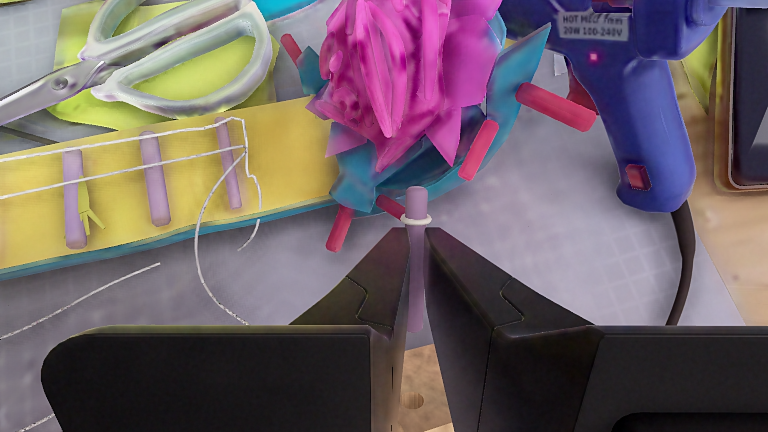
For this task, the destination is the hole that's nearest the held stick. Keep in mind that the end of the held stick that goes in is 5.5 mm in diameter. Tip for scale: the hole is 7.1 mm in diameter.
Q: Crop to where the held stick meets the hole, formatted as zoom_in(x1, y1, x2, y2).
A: zoom_in(290, 162, 560, 432)
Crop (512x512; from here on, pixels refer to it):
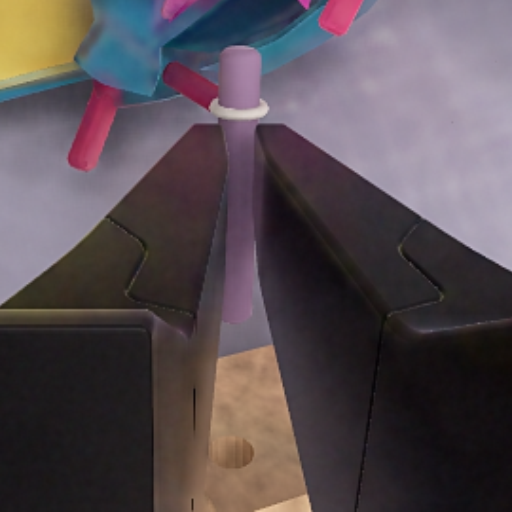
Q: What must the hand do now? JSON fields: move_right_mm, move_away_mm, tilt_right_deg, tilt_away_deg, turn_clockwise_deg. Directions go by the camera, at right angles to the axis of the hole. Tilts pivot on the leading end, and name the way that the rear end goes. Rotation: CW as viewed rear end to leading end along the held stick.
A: {"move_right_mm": 0.0, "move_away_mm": 1.7, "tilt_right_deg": -1, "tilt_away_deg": -2, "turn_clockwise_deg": 0}
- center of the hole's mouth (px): [231, 451]
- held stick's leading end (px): [232, 316]
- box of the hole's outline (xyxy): [208, 435, 254, 469]
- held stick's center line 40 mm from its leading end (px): [240, 49]
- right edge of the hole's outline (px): [254, 452]
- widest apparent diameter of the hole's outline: 45 px
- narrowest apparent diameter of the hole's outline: 33 px
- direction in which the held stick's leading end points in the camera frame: [0.00, 0.96, 0.29]
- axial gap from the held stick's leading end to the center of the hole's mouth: 2.62 cm
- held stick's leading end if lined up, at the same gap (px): [232, 309]
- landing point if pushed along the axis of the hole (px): [231, 460]
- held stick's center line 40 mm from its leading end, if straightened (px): [235, 51]
